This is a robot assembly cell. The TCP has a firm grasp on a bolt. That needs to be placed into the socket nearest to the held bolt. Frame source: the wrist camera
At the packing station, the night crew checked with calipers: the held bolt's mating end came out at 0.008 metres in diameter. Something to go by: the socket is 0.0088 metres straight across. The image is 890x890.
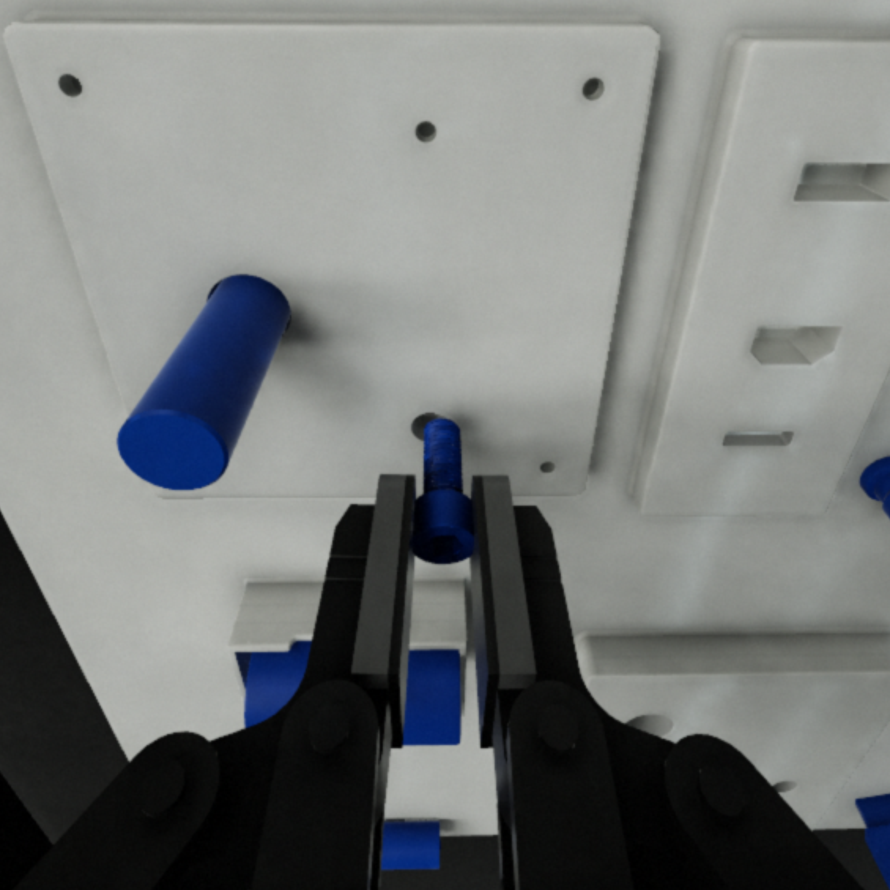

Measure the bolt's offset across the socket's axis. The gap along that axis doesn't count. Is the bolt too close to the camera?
Yes.
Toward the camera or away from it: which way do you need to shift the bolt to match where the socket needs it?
Away
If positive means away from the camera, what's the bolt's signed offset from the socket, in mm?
-4.6 mm
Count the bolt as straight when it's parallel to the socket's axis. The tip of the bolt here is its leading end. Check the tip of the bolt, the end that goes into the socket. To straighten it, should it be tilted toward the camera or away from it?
Away from it
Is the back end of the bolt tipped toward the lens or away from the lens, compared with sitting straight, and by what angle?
Away from the lens, 6°
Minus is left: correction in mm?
-2.7 mm
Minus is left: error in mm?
2.7 mm
